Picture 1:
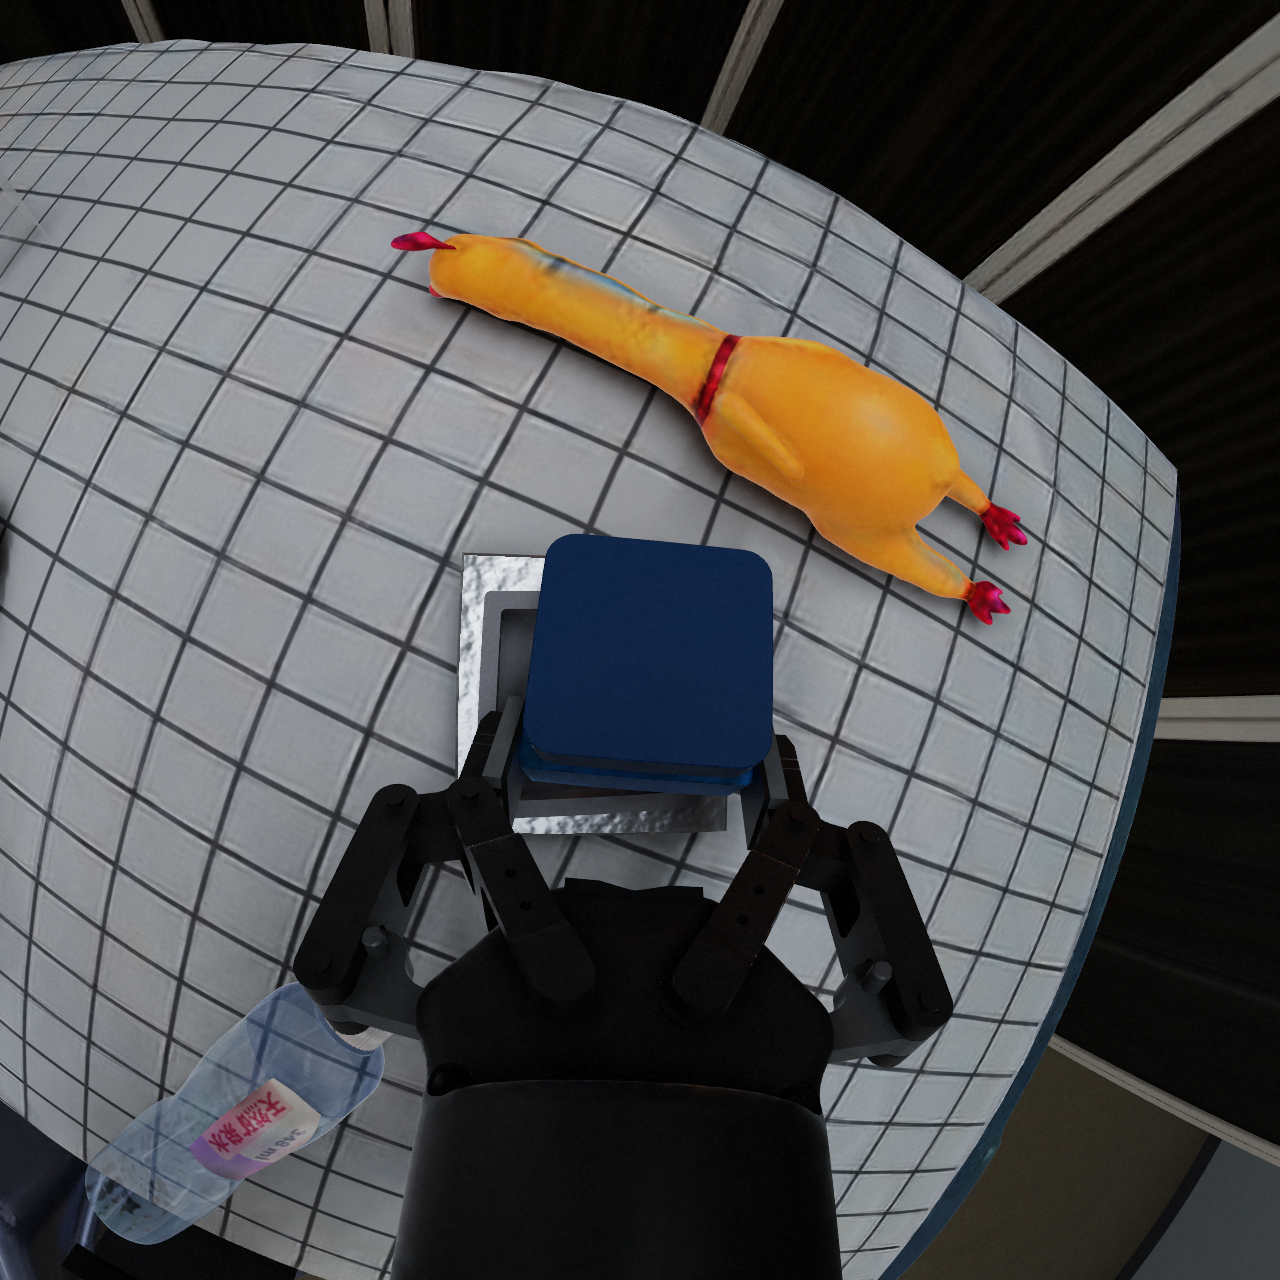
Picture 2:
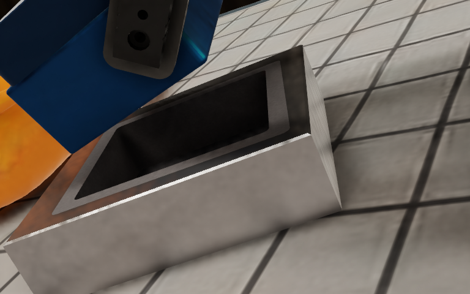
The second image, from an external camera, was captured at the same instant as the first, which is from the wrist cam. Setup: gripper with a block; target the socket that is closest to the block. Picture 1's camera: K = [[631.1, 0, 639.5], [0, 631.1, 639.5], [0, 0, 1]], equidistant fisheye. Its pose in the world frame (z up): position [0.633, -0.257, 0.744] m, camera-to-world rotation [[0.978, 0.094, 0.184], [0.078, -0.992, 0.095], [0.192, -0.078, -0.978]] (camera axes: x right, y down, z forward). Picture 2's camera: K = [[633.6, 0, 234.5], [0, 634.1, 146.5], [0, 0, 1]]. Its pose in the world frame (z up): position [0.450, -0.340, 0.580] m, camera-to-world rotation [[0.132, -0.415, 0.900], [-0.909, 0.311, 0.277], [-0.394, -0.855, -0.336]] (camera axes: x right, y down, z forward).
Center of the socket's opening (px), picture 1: (589, 704)
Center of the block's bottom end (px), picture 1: (642, 694)
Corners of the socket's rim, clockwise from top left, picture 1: (497, 603), (683, 610), (680, 799), (493, 799)
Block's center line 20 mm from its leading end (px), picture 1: (646, 677)
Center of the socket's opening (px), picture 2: (180, 128)
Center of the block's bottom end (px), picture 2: (153, 69)
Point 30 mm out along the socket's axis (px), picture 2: (143, 54)
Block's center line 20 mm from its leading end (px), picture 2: (116, 30)
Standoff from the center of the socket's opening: 21.0 mm
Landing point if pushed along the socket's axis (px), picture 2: (176, 118)
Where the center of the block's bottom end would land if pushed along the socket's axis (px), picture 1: (630, 694)
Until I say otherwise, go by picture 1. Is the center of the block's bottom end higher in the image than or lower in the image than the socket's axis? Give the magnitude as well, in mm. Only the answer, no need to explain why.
Higher, 3.7 mm
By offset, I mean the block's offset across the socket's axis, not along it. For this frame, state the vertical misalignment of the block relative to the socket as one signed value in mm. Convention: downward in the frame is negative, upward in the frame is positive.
+3.7 mm
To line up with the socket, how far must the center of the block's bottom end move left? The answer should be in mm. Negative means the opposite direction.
15.2
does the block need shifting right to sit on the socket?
no
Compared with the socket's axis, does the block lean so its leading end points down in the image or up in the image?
Down
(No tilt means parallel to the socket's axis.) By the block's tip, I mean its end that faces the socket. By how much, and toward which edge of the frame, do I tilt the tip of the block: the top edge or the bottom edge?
15° toward the top edge
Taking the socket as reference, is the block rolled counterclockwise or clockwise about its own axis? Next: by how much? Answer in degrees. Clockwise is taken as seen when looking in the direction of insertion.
Clockwise, 8°
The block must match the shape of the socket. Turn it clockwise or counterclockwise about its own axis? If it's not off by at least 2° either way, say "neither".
Counterclockwise
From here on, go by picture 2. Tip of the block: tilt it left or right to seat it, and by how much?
Left by 17°
